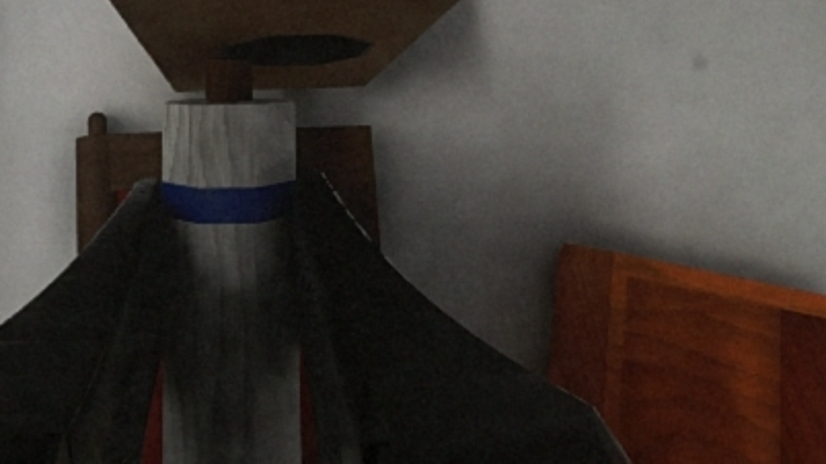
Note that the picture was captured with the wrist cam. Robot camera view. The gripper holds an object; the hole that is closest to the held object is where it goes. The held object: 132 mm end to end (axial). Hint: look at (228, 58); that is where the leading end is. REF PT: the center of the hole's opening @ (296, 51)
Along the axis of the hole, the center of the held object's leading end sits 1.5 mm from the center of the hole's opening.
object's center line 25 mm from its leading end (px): (230, 192)
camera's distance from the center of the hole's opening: 12.6 cm
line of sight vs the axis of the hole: 78.0°
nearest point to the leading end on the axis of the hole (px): (297, 59)
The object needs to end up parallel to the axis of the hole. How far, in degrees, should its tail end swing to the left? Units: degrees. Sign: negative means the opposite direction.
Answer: -1.2
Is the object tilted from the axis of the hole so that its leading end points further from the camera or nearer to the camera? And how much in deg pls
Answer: nearer, 10.4°
